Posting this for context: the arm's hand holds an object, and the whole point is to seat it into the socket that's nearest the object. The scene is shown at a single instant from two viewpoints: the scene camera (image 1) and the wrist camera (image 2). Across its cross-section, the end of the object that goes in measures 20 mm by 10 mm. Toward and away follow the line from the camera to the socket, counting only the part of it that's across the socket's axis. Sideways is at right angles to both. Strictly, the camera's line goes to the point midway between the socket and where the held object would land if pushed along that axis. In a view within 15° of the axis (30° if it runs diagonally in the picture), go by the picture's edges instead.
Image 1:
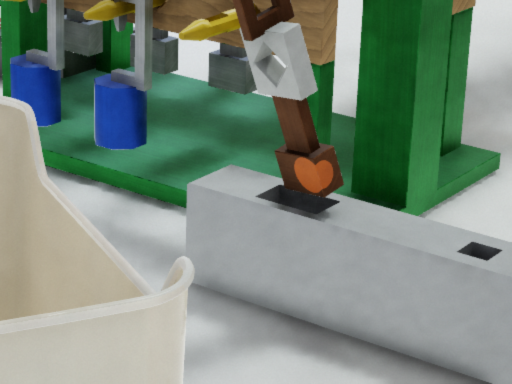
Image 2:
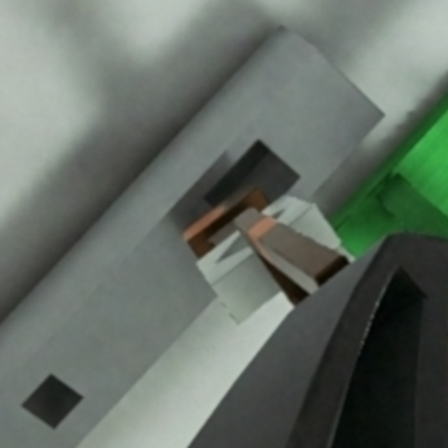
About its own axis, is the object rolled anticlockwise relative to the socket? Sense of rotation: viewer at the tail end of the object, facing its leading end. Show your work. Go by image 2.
Across its leading end, its midline runs from (192, 250) to (259, 199)
Matched to the socket, that would run from (199, 257) to (252, 192)
So it's rolled about 13° clockwise
So: no
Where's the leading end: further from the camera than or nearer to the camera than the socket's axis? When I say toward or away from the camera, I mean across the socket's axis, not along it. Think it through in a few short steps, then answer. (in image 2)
Image 2: leading end at (226, 224), socket at (245, 195)
Image 1: leading end at (314, 186), socket at (297, 199)
Let g be the gap along the axis, d the offset away from image 2's camera, and s the offset to the right in image 2
s ≈ -7.3 mm
In image 2 it looks 4.1 mm out along the axis: 0.42 g + 0.91 d + 0.04 s = 4.1
In image 1 it looks 4.5 mm out along the axis: 0.93 g + 0.21 d + 0.3 s = 4.5
Solving: g = 6.8 mm, d = 1.7 mm
So: further
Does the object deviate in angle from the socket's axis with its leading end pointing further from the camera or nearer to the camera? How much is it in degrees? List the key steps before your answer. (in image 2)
Leading end at (226, 224)
50 mm back along its center line: (265, 255)
If it were straight, that would be at (274, 340)
The difference has a component of 72.5 px nearer to the camera
At about 5.02 px/mm, that's 72.5 / 5.02 = 14.4 mm
Its tail end leans asin(14.4 / 50) = 17° that way, so its leading end points further from the camera
So: further, 17°
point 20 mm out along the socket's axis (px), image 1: (300, 144)
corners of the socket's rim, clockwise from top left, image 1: (254, 196), (279, 184), (340, 201), (316, 214)
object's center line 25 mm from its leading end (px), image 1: (296, 121)
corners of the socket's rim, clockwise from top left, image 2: (258, 138), (301, 176), (232, 250), (187, 213)
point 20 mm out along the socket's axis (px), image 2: (262, 228)
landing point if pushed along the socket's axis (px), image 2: (221, 213)
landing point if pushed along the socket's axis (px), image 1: (313, 205)
